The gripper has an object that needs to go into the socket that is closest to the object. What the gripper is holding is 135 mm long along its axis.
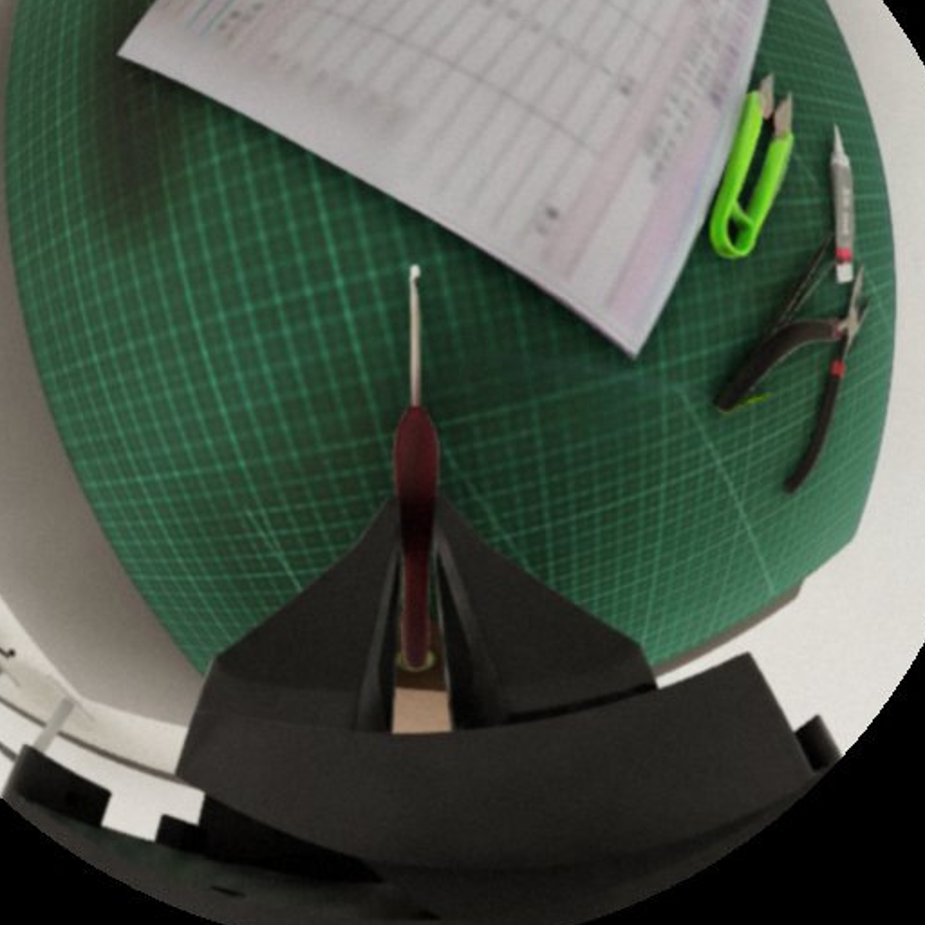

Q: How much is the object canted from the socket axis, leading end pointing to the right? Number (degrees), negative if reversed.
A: 0

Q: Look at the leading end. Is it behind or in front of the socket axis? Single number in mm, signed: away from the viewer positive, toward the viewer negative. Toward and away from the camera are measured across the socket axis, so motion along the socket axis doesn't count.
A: -5.4

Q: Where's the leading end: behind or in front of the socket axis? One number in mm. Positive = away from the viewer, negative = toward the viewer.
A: -5.4

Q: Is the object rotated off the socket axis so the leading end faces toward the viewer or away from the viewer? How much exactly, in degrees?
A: 3° toward

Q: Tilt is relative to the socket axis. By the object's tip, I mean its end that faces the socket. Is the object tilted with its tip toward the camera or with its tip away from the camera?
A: It's tilted 3° with its tip toward the camera.
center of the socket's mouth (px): (415, 659)
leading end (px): (415, 666)
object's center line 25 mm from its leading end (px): (416, 621)
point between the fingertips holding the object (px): (416, 511)
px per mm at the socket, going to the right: 2.7
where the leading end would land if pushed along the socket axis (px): (415, 670)
